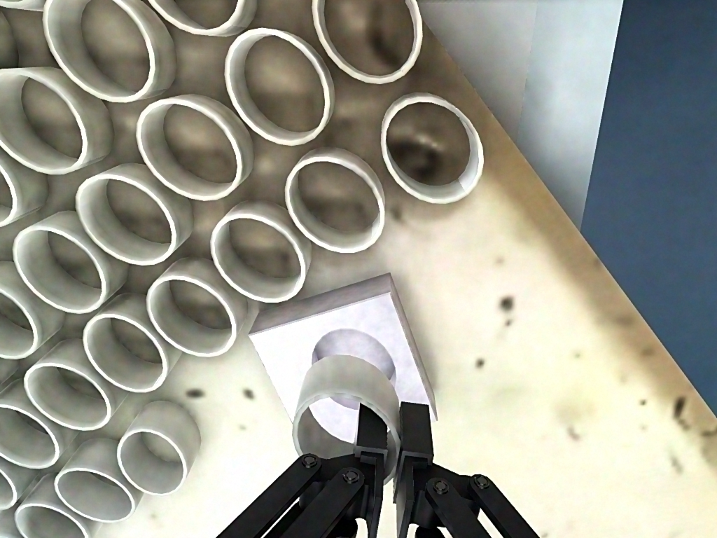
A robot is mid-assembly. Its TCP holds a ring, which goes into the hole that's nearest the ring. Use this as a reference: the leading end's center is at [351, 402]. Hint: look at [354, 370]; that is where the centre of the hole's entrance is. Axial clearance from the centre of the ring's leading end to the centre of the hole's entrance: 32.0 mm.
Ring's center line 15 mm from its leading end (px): [347, 437]
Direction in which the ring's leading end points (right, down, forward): [0.04, -0.39, 0.92]
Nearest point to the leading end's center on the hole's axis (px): [348, 430]
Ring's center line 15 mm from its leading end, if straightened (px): [347, 437]
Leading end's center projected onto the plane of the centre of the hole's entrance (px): [356, 345]
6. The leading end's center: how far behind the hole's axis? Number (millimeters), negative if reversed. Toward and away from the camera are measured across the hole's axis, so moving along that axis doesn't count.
-10
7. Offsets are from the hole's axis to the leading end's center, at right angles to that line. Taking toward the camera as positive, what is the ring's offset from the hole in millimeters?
10 mm
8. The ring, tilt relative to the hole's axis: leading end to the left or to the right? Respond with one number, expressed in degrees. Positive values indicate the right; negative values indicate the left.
0
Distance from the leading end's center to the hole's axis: 10 mm
